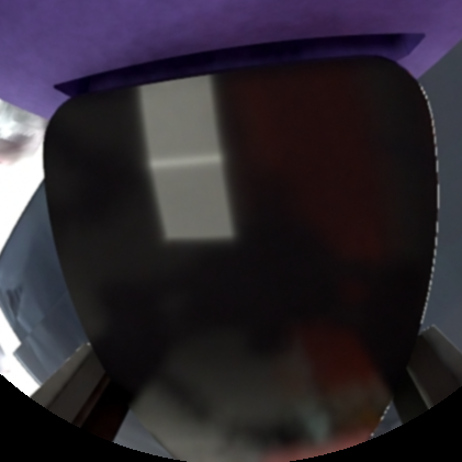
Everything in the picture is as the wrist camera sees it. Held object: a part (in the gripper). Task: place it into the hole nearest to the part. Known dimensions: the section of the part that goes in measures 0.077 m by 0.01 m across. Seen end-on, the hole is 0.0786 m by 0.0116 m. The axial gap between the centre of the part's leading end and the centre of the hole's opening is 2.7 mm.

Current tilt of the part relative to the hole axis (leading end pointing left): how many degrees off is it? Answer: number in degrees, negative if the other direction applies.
1
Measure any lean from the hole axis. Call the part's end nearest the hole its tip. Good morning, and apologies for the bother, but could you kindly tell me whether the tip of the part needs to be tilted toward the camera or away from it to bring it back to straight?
Away
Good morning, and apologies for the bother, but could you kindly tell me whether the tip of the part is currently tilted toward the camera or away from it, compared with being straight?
Toward
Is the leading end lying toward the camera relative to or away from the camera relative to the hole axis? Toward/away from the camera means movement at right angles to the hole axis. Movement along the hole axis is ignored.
toward
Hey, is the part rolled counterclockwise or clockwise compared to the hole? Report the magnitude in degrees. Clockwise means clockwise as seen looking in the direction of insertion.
0 degrees
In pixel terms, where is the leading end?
(214, 76)
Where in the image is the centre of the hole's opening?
(230, 64)
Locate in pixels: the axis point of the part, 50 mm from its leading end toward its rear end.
(242, 328)
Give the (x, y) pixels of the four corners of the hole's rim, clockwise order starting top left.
(50, 86), (428, 33), (403, 60), (81, 103)
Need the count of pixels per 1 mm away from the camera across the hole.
2.6
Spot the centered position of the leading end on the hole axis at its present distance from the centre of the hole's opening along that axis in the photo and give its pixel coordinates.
(232, 77)
